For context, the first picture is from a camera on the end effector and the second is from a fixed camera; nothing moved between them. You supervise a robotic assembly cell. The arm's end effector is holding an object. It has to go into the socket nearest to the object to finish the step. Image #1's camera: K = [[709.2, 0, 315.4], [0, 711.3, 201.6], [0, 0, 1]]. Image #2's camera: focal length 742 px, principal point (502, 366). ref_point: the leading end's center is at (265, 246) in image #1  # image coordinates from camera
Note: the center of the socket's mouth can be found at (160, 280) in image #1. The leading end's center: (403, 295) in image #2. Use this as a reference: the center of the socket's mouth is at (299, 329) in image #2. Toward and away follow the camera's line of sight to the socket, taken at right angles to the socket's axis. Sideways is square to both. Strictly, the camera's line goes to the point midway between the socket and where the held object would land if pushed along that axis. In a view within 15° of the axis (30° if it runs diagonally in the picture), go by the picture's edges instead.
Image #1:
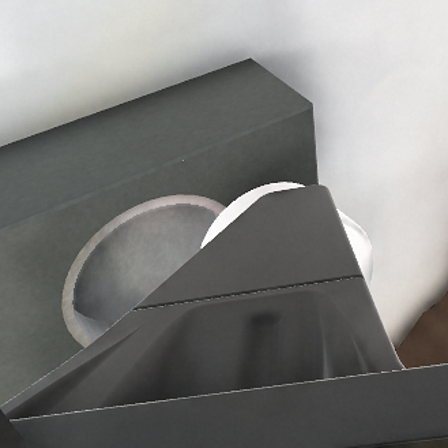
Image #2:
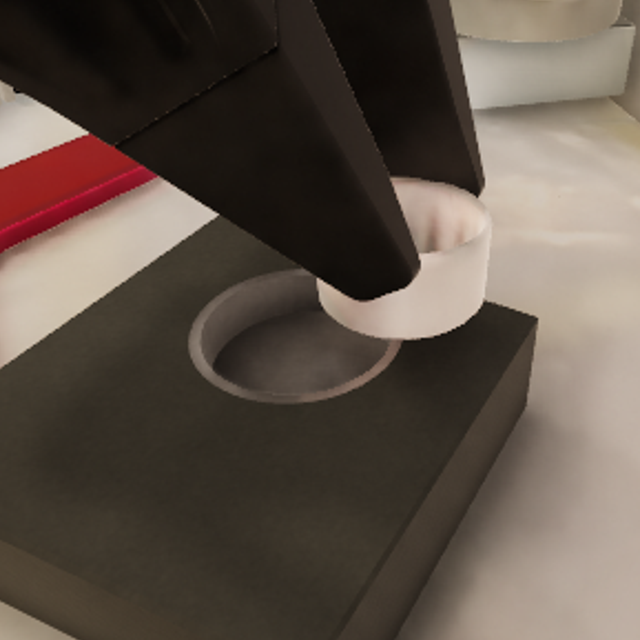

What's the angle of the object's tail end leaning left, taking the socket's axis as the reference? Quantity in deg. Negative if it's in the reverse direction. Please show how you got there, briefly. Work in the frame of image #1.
Leading end at (265, 246)
10 mm back along its center line: (291, 275)
If it were straight, that would be at (294, 278)
The difference has a component of 1.2 px left
At about 5.78 px/mm, that's 1.2 / 5.78 = 0.2 mm
Its tail end leans asin(0.2 / 10) = 1° that way, so its leading end points right
Final answer: 1
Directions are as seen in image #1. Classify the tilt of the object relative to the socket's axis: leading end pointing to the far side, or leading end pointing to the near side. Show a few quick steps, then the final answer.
Leading end at (265, 246)
10 mm back along its center line: (291, 275)
If it were straight, that would be at (294, 278)
The difference has a component of 3.3 px to the near side
At about 3.66 px/mm, that's 3.3 / 3.66 = 0.9 mm
Its tail end leans asin(0.9 / 10) = 5° that way, so its leading end points to the far side
Final answer: Far side
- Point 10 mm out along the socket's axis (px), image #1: (183, 312)
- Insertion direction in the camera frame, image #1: [-0.56, -0.50, 0.67]
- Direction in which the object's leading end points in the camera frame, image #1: [-0.51, -0.45, 0.73]
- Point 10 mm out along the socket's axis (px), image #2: (292, 283)
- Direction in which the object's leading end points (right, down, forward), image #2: [-0.06, 0.80, 0.60]
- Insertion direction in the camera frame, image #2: [-0.08, 0.74, 0.67]
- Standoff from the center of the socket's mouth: 10.0 mm
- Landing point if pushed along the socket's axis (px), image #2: (403, 340)
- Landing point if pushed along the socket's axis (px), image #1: (239, 218)
